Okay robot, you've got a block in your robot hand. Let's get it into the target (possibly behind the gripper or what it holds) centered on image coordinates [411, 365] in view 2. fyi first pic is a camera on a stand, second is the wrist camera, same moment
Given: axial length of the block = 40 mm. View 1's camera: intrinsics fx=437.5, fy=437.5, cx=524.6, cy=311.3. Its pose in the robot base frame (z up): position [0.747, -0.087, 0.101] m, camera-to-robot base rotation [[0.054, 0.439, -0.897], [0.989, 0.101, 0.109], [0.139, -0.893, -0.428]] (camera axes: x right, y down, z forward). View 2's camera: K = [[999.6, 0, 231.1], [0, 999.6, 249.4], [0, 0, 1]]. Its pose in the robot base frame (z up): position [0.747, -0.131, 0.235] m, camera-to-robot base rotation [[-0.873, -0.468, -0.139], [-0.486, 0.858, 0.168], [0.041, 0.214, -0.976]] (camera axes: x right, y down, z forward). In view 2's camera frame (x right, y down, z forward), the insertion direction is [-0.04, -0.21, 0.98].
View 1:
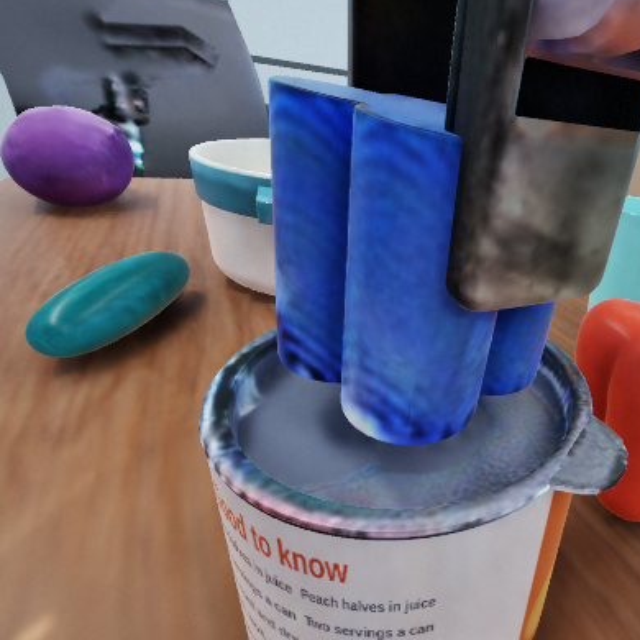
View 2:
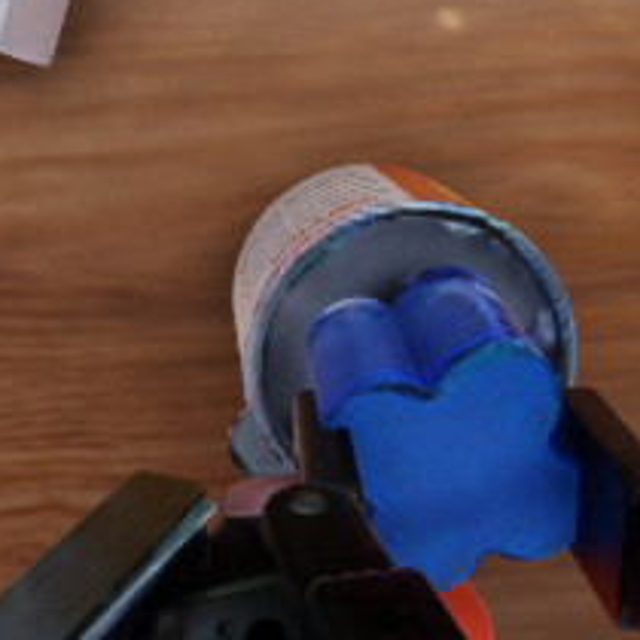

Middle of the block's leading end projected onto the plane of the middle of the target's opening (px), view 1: (415, 374)
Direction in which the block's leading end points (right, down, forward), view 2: [0.02, -0.27, 0.96]
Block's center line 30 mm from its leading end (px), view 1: (438, 187)
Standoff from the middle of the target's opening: 4 mm
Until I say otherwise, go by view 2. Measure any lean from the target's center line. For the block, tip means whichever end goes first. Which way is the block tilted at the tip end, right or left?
Right
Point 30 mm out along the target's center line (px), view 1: (423, 210)
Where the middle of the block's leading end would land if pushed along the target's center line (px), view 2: (411, 364)
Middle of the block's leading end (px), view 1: (416, 355)
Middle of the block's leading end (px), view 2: (416, 371)
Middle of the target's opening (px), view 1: (417, 374)
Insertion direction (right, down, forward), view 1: [-0.14, 0.89, 0.43]
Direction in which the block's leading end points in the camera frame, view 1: [-0.22, 0.87, 0.44]
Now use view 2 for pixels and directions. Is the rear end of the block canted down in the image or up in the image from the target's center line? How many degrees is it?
Down, 3.3°
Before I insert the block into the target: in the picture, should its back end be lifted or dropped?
Lifted
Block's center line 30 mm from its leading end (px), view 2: (445, 444)
